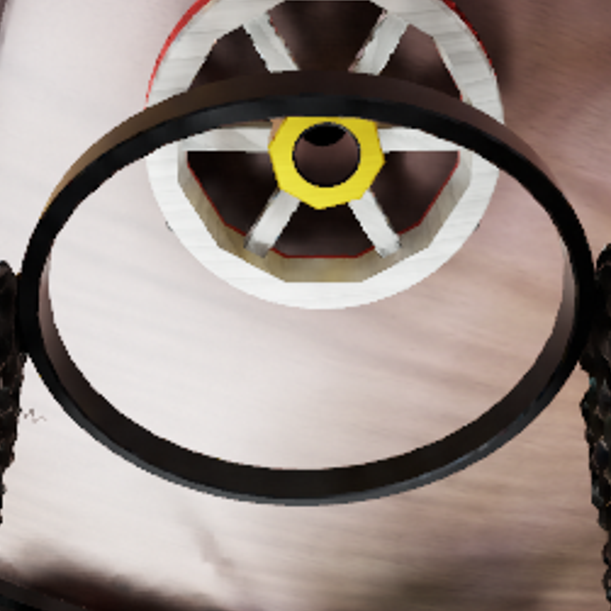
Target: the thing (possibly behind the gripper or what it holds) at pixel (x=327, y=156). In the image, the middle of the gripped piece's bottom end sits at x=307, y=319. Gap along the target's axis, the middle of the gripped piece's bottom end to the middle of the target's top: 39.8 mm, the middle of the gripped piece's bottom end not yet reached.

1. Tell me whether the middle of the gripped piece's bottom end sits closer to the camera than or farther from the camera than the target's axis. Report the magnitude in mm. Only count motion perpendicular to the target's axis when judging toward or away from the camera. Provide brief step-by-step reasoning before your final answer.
Leading end at x=307, y=319, target at x=327, y=156
Gap along the axis ≈ 39.8 mm
Pushed straight on, it lands at x=305, y=210
Its miss has a component of 52.2 px farther from the camera
Scale that way ≈ 5.4 px/mm
Offset = 52.2 / 5.4 = 9.7 mm
Answer: Farther, 9.7 mm
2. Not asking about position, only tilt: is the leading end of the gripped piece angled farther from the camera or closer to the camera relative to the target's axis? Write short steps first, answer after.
If it were straight, the gripped piece would be seen about 29° from end-on
It's seen about 44° from end-on
Its back end leans 44 - 29 = 15° farther from the camera, so its leading end points closer to the camera
Answer: Closer
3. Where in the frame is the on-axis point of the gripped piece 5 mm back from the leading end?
x=307, y=347
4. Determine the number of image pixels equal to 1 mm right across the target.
5.8
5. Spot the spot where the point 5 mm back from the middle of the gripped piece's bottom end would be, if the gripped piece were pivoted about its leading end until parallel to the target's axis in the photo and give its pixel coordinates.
x=307, y=339
